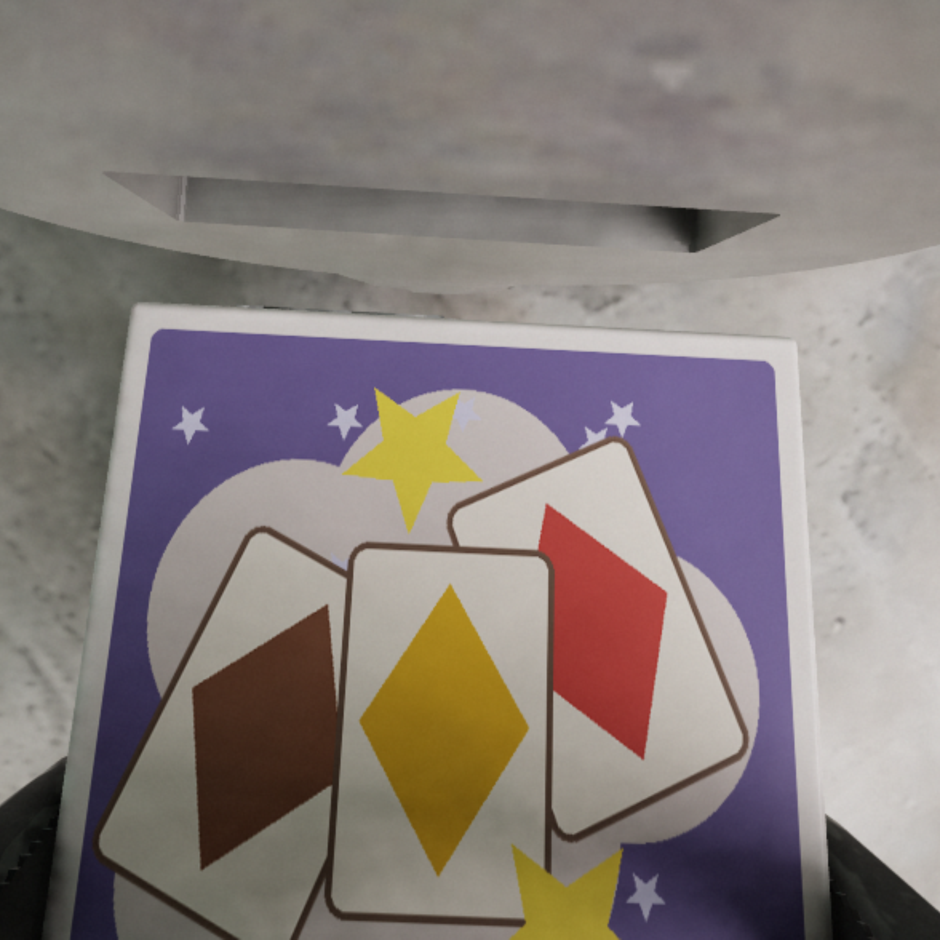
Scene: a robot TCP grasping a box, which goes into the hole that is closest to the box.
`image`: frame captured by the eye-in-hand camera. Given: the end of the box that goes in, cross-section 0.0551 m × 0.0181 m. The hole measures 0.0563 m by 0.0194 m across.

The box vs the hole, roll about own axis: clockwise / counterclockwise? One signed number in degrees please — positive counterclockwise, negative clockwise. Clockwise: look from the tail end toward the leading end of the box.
0

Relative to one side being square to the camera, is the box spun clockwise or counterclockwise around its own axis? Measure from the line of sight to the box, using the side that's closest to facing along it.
clockwise

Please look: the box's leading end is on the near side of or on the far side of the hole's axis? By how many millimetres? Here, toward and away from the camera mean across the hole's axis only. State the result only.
0.0 mm

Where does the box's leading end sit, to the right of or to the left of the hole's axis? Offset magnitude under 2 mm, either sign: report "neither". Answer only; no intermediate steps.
right

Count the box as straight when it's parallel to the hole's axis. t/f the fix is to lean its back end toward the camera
false

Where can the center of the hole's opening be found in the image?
(441, 218)

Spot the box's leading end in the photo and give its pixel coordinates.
(461, 335)

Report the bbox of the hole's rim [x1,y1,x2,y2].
[97, 170, 784, 253]

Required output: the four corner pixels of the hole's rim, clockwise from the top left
(97, 170), (784, 214), (694, 253), (178, 221)

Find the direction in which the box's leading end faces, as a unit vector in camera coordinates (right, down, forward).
[0.05, -0.98, 0.21]

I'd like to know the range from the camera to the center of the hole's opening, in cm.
6.9 cm

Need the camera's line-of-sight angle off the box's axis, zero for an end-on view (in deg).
79°

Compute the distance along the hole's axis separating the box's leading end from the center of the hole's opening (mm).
11.1 mm

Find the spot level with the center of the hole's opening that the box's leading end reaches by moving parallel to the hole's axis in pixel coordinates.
(467, 219)

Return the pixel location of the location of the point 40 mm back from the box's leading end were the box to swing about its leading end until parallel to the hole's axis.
(437, 776)

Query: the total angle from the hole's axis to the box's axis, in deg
8°
